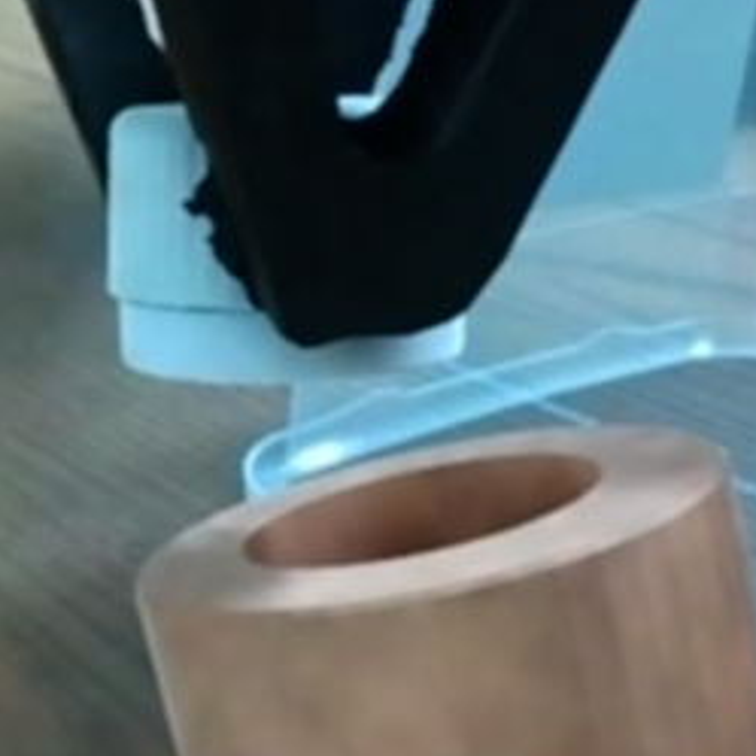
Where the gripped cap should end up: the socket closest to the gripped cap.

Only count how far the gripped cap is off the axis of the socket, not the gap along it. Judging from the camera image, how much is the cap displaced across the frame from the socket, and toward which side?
7 mm toward the left
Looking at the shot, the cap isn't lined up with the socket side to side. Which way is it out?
Left
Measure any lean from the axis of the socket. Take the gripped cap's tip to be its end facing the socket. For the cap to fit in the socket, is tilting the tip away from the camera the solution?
No
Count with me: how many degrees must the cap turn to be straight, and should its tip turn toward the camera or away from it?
3 degrees, toward the camera.
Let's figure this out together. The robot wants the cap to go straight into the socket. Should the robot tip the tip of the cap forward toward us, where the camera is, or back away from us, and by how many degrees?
Forward toward us, 3 degrees.
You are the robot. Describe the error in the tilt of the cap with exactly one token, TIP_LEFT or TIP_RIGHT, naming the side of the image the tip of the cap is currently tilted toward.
TIP_LEFT
